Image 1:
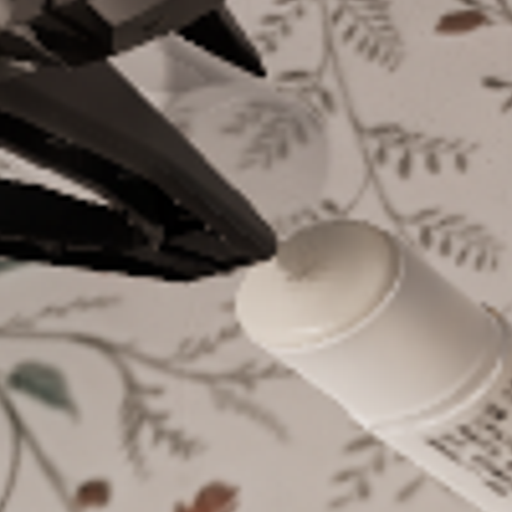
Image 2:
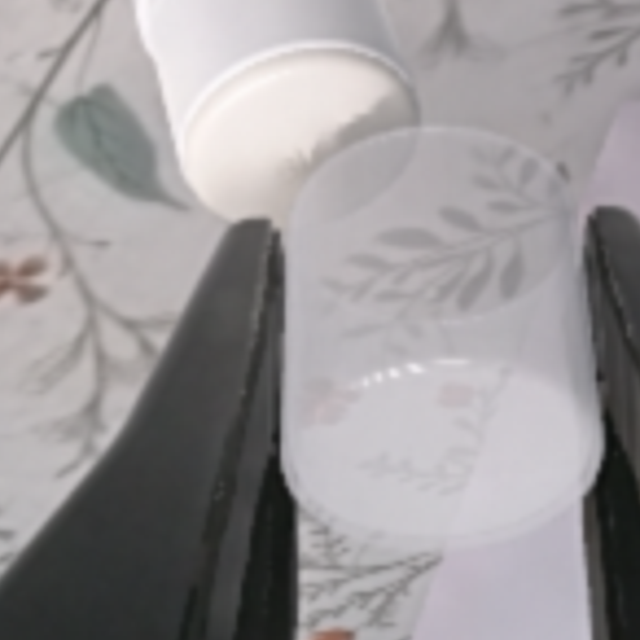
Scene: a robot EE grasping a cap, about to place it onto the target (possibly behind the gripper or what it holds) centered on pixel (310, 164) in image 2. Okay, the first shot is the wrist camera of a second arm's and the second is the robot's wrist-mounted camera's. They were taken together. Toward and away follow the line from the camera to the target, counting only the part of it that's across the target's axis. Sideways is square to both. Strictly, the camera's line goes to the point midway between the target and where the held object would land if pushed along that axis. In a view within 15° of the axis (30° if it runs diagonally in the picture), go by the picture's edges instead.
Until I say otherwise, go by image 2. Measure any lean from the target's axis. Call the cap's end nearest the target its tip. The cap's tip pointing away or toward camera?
away

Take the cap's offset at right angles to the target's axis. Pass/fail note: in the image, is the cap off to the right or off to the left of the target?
Off to the right

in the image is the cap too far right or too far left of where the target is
too far right

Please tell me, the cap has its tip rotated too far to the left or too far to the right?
Too far to the right.

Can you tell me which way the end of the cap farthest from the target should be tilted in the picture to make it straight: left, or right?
Right

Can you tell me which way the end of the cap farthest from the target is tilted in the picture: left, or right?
Left
